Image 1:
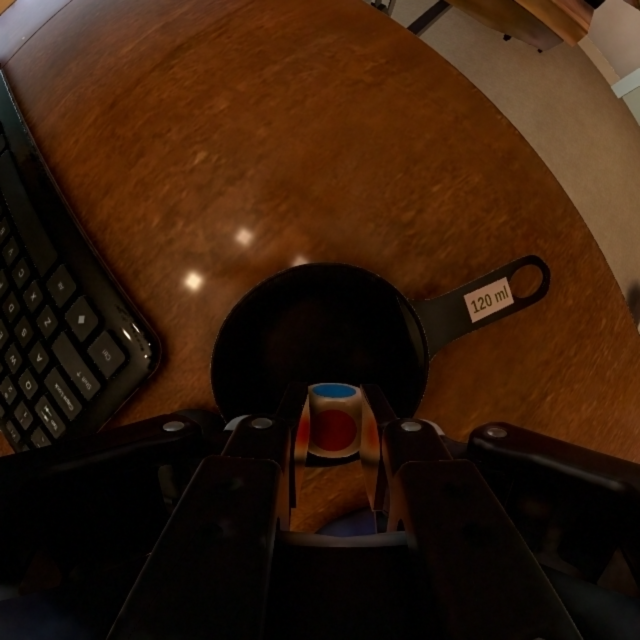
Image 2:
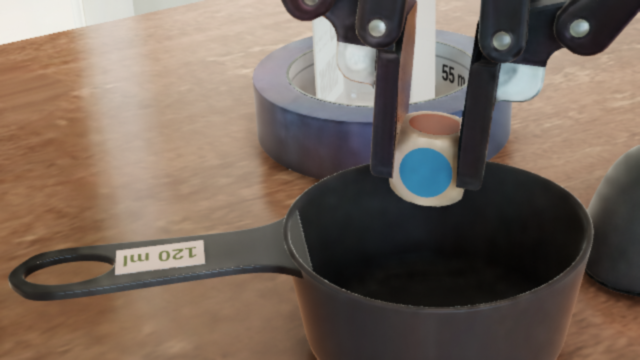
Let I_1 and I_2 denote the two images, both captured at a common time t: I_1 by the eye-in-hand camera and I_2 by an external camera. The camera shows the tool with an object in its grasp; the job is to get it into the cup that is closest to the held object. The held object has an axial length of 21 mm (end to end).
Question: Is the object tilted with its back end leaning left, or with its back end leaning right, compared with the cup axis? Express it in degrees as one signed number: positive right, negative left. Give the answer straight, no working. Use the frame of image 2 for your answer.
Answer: 6

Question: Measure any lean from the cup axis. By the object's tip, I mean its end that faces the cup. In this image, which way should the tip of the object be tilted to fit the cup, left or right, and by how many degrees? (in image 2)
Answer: Right, 6 degrees

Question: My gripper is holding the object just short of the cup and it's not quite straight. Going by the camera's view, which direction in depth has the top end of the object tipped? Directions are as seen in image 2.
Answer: Away from the camera

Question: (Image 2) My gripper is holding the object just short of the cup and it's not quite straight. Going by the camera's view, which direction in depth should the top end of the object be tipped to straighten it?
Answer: Toward the camera

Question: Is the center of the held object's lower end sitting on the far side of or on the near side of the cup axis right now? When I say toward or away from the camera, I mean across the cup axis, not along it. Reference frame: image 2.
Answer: far side

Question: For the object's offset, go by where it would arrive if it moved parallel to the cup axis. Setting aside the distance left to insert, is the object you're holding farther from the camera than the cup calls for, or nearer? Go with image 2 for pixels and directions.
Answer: Farther
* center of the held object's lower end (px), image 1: [332, 408]
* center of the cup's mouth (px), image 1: [321, 372]
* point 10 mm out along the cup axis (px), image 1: [322, 377]
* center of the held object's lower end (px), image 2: [427, 190]
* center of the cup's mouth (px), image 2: [436, 223]
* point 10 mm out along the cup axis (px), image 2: [436, 192]
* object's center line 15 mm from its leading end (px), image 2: [433, 144]
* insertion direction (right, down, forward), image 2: [0.04, 0.88, 0.47]
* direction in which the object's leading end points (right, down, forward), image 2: [-0.06, 0.89, 0.45]
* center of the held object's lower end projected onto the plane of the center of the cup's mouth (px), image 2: [427, 199]
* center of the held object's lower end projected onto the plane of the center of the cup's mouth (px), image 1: [332, 405]
